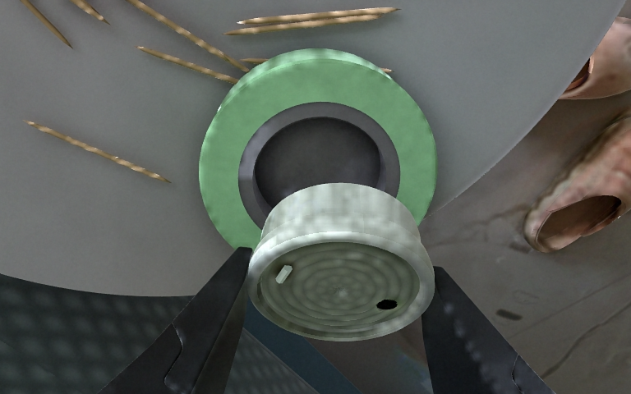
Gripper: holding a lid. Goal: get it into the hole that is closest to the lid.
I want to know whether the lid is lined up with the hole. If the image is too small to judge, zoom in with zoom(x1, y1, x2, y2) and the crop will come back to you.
zoom(160, 20, 470, 330)
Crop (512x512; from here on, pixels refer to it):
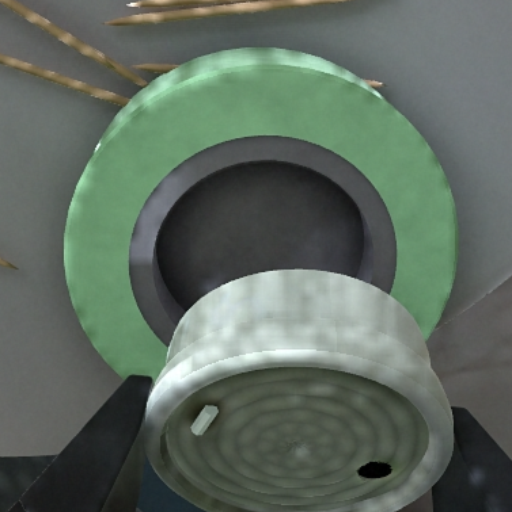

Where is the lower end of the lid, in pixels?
(297,363)

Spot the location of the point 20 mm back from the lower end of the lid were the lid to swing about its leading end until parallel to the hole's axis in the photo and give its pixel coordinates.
(310,429)

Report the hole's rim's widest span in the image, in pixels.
221 px

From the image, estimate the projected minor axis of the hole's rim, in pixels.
201 px

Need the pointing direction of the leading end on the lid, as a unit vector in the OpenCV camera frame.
[0.04, -0.69, 0.72]

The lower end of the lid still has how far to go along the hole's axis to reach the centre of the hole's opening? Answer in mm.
41.8 mm

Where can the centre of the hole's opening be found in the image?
(264,268)

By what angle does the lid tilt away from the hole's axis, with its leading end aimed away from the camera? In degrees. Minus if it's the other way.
-16

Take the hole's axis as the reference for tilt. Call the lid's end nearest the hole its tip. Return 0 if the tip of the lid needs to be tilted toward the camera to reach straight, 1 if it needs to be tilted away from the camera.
1

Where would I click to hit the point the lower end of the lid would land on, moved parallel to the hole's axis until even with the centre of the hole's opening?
(277,269)

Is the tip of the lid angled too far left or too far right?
Too far right

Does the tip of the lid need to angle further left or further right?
Further left

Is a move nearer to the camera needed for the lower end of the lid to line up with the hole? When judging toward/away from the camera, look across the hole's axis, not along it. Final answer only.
Yes

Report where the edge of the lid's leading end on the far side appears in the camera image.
(314,437)

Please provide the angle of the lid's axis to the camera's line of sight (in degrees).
49°
